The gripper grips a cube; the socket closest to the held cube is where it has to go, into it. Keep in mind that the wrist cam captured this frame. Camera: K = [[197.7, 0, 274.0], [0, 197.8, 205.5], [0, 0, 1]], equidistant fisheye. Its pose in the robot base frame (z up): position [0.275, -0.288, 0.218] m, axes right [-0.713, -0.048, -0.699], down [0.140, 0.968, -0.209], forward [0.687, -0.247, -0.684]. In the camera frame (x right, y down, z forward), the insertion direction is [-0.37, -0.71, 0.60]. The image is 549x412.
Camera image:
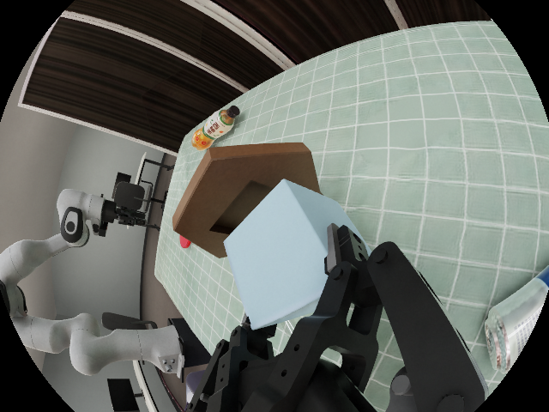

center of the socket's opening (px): (255, 215)
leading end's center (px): (282, 222)
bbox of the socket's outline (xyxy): [207, 178, 302, 240]
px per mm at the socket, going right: 1.0
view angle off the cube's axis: 59.6°
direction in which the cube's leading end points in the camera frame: [-0.36, -0.73, 0.58]
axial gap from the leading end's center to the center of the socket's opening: 36.2 mm
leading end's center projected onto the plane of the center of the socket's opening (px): (266, 191)
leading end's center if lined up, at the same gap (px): (269, 245)
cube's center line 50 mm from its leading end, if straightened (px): (311, 278)
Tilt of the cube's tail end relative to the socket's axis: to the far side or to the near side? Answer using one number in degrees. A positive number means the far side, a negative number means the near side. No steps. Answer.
1.2
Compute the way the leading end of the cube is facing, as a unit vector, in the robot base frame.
[0.55, -0.83, 0.01]
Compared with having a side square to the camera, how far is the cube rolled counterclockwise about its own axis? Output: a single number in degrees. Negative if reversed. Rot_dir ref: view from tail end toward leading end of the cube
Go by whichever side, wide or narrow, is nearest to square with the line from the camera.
33.8
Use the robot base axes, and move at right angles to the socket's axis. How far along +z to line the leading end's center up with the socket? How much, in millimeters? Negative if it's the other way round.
-10.8
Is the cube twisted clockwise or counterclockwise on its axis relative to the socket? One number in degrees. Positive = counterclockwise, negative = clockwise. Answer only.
0.9
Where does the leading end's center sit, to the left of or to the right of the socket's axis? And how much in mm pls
right, 18.4 mm
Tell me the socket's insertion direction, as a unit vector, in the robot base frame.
[0.58, -0.82, 0.00]
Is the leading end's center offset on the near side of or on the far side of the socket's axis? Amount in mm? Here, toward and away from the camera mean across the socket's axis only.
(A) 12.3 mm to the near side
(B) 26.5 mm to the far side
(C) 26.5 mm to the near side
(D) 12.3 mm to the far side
C
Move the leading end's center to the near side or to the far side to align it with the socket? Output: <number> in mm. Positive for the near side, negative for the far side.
-26.5
